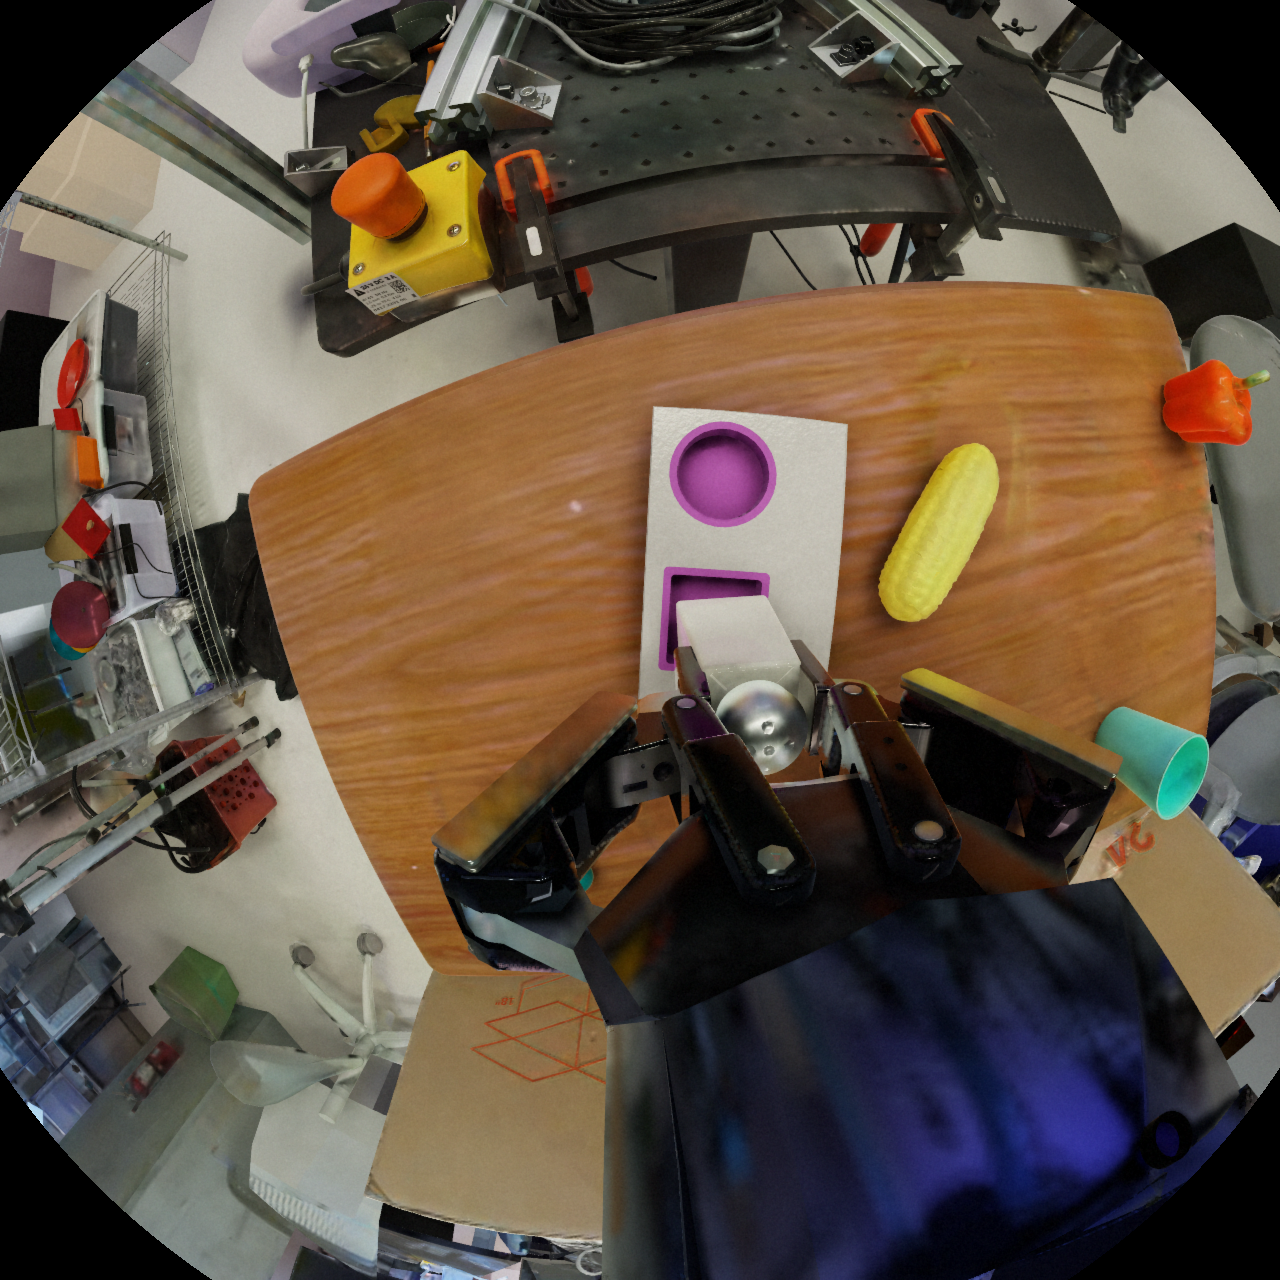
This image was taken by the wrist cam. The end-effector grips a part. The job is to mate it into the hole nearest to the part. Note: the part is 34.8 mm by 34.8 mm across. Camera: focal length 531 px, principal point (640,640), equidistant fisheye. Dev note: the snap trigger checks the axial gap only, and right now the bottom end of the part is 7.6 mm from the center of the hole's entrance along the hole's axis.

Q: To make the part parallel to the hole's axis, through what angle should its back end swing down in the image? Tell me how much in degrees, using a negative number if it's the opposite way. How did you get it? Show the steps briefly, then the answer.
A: Leading end at (722,640)
50 mm back along its center line: (748,699)
If it were straight, that would be at (736,676)
The difference has a component of 24.0 px down in the image
At about 3.21 px/mm, that's 24.0 / 3.21 = 7.5 mm
Its back end leans asin(7.5 / 50) = 9° that way, so its leading end points up in the image
=> -9
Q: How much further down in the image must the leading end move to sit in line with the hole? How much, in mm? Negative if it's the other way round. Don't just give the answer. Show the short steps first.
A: Leading end at (722,640), hole at (713,622)
Gap along the axis ≈ 7.6 mm
Pushed straight in, it lands at (721,636)
Its miss has a component of 14.0 px down in the image
Scale that way ≈ 2.46 px/mm
Offset = 14.0 / 2.46 = 5.7 mm
=> -5.7
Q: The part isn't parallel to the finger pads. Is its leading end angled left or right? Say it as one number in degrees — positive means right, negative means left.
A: 0
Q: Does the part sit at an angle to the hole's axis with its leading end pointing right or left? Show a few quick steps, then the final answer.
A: Leading end at (722,640)
50 mm back along its center line: (748,699)
If it were straight, that would be at (736,676)
The difference has a component of 13.6 px right
At about 3.32 px/mm, that's 13.6 / 3.32 = 4.1 mm
Its back end leans asin(4.1 / 50) = 5° that way, so its leading end points left
=> left
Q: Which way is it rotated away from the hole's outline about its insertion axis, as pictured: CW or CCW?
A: CCW
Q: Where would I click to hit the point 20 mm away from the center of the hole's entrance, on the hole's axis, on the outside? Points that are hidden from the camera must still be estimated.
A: (717,632)
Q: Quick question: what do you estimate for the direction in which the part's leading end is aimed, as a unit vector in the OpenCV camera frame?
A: [-0.01, -0.36, 0.93]
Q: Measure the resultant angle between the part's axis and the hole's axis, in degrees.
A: 10°
